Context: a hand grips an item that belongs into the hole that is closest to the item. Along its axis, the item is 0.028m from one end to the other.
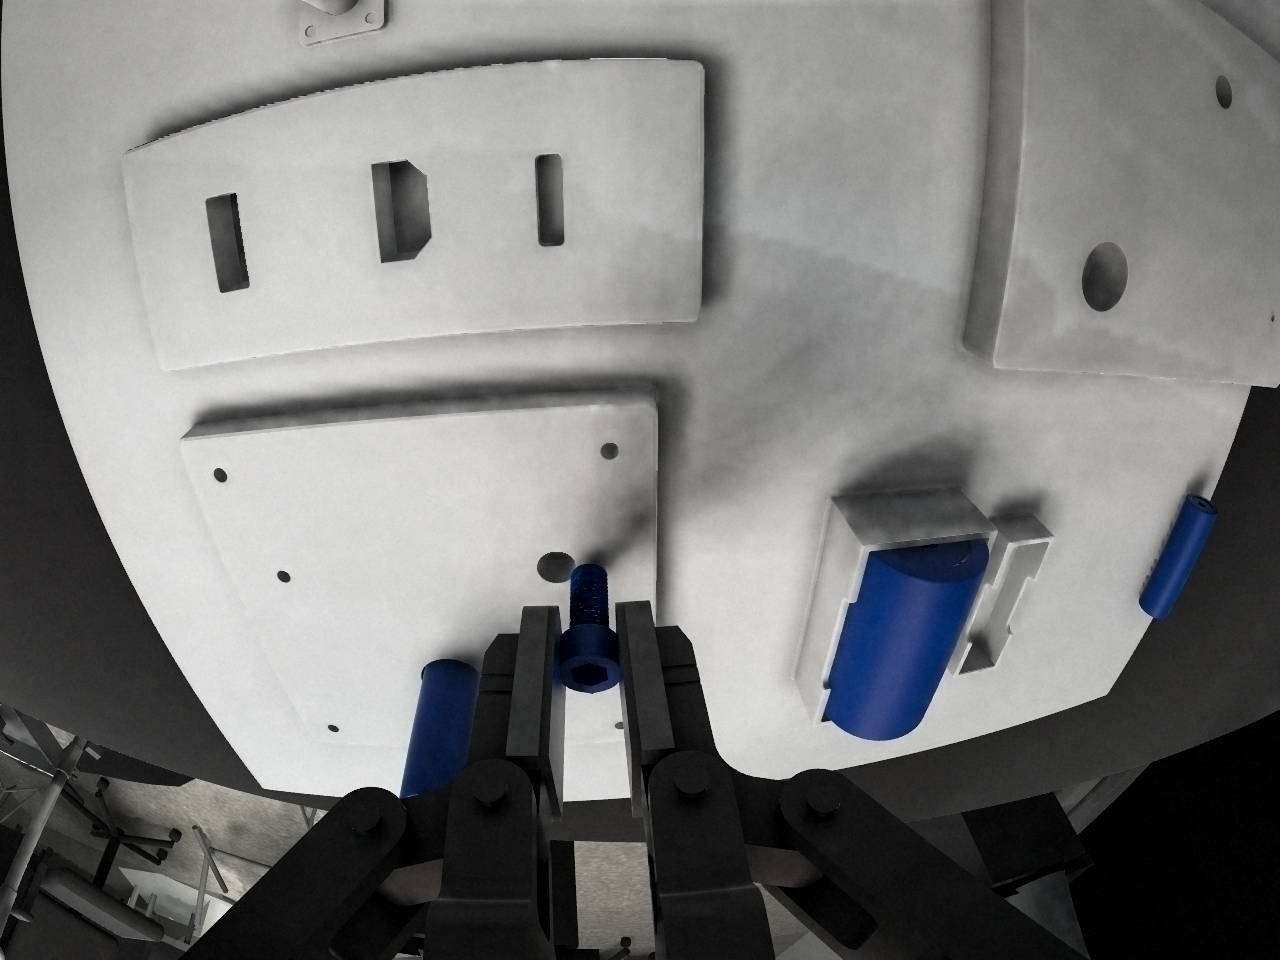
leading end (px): (589, 575)
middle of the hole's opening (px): (556, 567)
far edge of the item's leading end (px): (588, 588)
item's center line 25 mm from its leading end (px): (589, 662)
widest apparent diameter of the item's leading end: 37 px
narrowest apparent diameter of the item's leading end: 26 px
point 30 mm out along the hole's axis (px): (555, 664)
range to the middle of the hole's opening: 14.0 cm
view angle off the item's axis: 43.8°
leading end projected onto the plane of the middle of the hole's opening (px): (588, 567)
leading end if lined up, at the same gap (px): (556, 576)

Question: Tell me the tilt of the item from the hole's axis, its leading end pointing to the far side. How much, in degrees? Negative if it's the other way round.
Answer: -5.0

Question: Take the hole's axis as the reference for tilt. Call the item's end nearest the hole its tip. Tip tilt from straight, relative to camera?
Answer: 5.0° toward the camera.

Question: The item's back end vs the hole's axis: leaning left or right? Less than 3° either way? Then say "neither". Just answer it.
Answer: neither
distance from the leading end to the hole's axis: 7.3 mm
